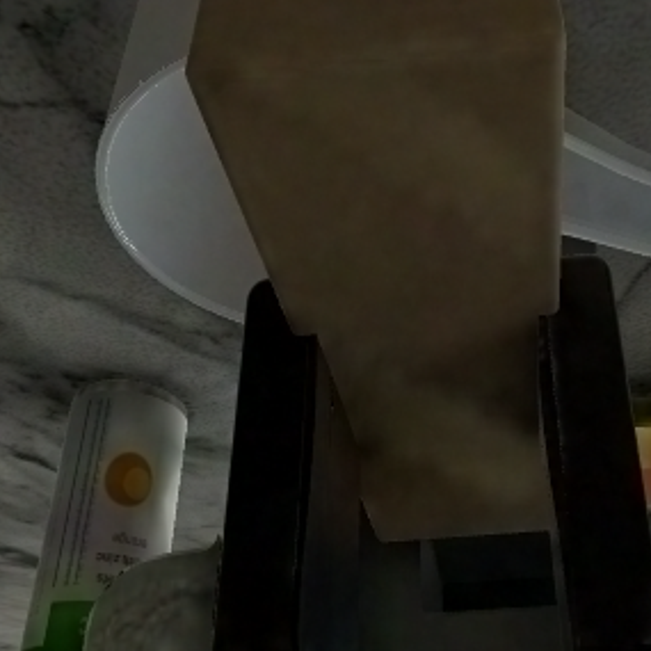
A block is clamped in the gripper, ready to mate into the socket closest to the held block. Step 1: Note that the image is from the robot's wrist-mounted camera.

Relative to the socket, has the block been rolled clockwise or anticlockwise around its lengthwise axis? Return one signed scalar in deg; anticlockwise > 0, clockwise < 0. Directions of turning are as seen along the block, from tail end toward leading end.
0.2

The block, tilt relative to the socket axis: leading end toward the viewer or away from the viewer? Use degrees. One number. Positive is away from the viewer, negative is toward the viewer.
-3.4

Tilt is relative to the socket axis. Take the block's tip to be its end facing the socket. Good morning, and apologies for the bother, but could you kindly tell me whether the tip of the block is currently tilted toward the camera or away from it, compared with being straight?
Toward

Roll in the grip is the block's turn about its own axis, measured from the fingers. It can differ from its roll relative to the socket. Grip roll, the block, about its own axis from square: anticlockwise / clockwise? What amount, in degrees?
Anticlockwise, 0.6°

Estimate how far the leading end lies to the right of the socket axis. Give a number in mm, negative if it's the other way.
-5

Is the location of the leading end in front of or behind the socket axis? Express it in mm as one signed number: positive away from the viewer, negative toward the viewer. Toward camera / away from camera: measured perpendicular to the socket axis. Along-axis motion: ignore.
8

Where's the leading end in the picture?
(463, 492)

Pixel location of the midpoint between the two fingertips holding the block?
(434, 316)

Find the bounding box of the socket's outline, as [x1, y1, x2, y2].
[419, 499, 604, 613]

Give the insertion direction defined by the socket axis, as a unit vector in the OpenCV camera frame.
[0.08, 0.48, 0.87]

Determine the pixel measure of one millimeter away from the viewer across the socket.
6.6

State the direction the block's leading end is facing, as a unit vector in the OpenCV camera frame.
[0.09, 0.53, 0.84]

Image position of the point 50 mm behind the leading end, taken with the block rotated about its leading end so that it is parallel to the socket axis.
(424, 272)

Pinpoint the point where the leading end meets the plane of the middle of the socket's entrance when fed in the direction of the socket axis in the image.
(466, 510)
